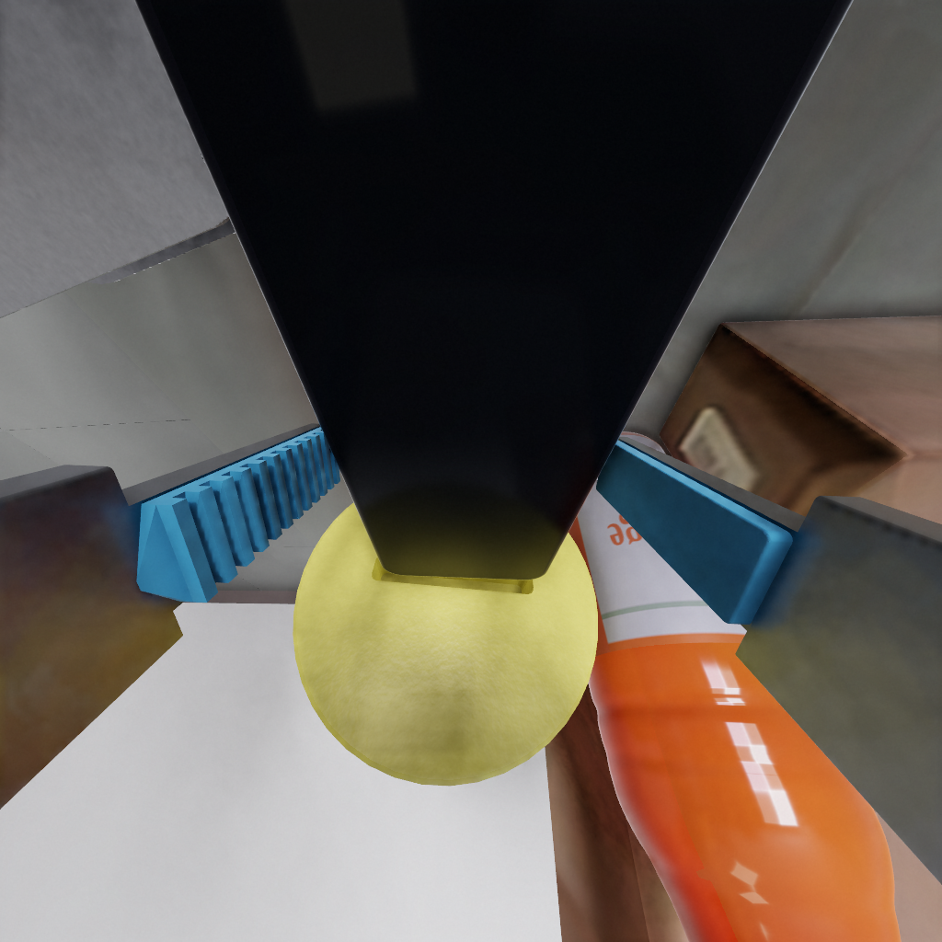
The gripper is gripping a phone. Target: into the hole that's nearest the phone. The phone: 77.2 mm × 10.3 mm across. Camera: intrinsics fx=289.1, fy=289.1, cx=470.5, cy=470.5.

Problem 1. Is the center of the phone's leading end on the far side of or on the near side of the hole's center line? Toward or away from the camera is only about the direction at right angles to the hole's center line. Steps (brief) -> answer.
Leading end at (464, 569), hole at (454, 574)
Gap along the axis ≈ 5.0 mm
Pushed straight in, it lands at (463, 573)
Its miss has a component of 2.1 px to the far side
Scale that way ≈ 1.93 px/mm
Offset = 2.1 / 1.93 = 1.1 mm
Answer: Far side
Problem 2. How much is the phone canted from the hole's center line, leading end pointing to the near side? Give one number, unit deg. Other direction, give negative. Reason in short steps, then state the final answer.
Leading end at (464, 569)
50 mm back along its center line: (466, 510)
If it were straight, that would be at (477, 511)
The difference has a component of 1.4 px to the near side
At about 2.23 px/mm, that's 1.4 / 2.23 = 0.6 mm
Its tail end leans asin(0.6 / 50) = 1° that way, so its leading end points to the far side
Answer: -1
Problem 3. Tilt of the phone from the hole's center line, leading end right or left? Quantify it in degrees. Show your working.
Leading end at (464, 569)
50 mm back along its center line: (466, 510)
If it were straight, that would be at (477, 511)
The difference has a component of 10.5 px left
At about 2.73 px/mm, that's 10.5 / 2.73 = 3.8 mm
Its tail end leans asin(3.8 / 50) = 4° that way, so its leading end points right
Answer: 4° right
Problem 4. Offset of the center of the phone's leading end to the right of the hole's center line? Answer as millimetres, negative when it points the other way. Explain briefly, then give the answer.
Leading end at (464, 569), hole at (454, 574)
Gap along the axis ≈ 5.0 mm
Pushed straight in, it lands at (463, 573)
Its miss has a component of 8.8 px right
Scale that way ≈ 1.98 px/mm
Offset = 8.8 / 1.98 = 4.4 mm
Answer: 4.4
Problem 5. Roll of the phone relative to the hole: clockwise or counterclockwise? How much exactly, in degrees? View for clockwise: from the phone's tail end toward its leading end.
1° counterclockwise
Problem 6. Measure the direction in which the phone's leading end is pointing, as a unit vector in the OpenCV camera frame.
[-0.03, 0.68, 0.73]
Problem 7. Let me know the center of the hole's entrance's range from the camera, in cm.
15.5 cm
